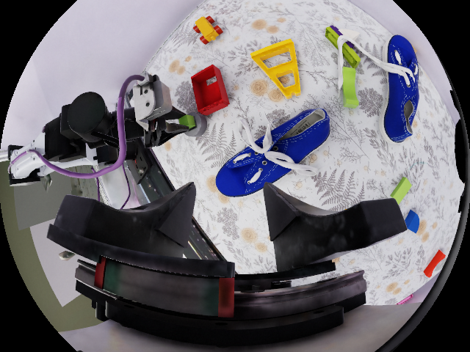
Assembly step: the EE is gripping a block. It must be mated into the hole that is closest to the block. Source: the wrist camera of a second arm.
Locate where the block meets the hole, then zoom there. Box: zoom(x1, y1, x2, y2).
zoom(130, 80, 230, 180)
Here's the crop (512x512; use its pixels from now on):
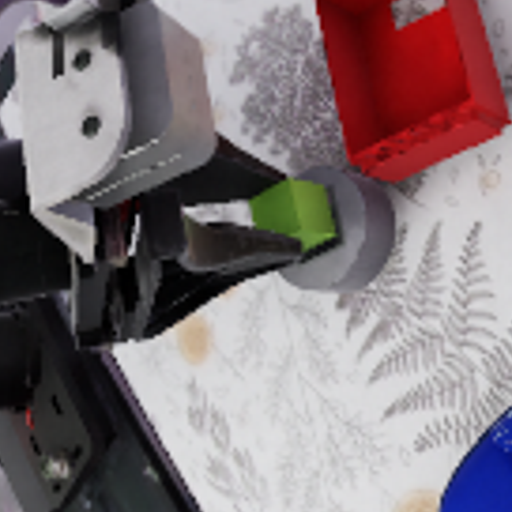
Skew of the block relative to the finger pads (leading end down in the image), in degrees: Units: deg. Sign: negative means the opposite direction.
-1
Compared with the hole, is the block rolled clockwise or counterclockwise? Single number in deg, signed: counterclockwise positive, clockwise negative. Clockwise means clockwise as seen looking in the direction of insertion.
-1
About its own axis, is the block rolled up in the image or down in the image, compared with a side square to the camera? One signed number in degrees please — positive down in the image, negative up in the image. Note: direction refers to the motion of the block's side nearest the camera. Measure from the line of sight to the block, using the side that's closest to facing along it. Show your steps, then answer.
Across its leading end, its midline runs from x=303, y=195 to x=316, y=245
Square to the camera, that would run from x=314, y=193 to x=304, y=247
So it's rolled about 30° up in the image
Final answer: -30
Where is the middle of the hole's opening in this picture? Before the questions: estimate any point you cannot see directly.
x=313, y=228
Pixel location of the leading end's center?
x=309, y=220
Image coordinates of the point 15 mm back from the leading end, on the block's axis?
x=288, y=217
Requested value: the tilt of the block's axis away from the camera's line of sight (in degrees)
40
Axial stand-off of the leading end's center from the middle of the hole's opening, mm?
Unclear from this far: about 0 to 20 mm. A closer look would settle it.
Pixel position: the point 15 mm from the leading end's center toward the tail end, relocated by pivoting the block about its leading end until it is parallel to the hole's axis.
x=288, y=216
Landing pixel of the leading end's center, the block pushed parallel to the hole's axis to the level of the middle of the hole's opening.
x=310, y=220
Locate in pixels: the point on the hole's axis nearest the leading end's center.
x=313, y=227
